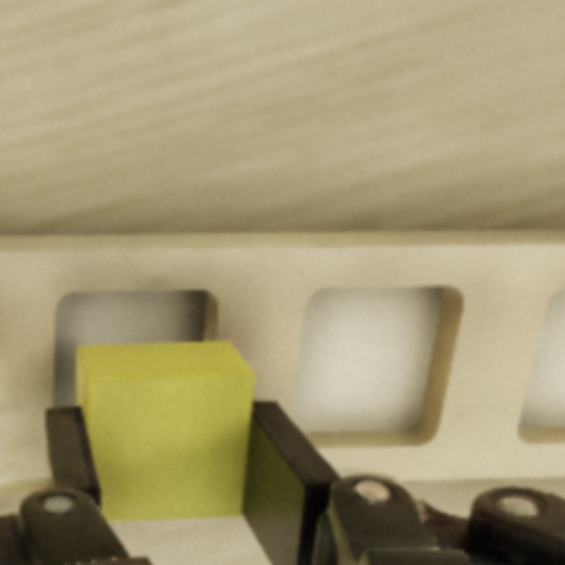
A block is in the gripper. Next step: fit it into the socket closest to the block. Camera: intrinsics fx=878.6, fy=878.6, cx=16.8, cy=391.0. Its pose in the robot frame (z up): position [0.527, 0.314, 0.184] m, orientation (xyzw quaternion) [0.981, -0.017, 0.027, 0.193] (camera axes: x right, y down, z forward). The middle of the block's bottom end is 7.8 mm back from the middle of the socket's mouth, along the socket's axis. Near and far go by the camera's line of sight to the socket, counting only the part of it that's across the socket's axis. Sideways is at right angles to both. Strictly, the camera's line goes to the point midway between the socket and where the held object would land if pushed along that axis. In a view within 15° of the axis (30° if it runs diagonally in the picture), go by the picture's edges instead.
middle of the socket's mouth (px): (133, 375)
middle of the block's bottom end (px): (150, 411)
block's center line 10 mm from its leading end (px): (159, 433)
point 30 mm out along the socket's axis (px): (164, 435)
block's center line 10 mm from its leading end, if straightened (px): (160, 432)
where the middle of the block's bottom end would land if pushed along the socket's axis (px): (143, 397)

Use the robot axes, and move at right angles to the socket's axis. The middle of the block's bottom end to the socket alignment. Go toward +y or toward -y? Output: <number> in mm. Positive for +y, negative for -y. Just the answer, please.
+5

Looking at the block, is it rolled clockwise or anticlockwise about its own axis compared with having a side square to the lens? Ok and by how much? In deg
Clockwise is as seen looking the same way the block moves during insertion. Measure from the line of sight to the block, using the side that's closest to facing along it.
clockwise, 23°

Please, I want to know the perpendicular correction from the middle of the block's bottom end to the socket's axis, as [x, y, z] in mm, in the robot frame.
[-2.2, 5.1, 0.0]

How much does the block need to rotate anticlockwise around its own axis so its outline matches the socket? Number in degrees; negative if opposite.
-1

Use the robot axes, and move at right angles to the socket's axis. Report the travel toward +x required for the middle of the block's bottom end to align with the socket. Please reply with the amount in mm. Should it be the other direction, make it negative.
-2

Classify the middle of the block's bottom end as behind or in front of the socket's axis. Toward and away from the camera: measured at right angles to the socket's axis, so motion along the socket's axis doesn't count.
behind

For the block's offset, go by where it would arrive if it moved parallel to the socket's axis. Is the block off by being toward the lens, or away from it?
Away from the lens, 6 mm.

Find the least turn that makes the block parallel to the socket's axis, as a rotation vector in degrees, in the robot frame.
[-1, 1, 0]
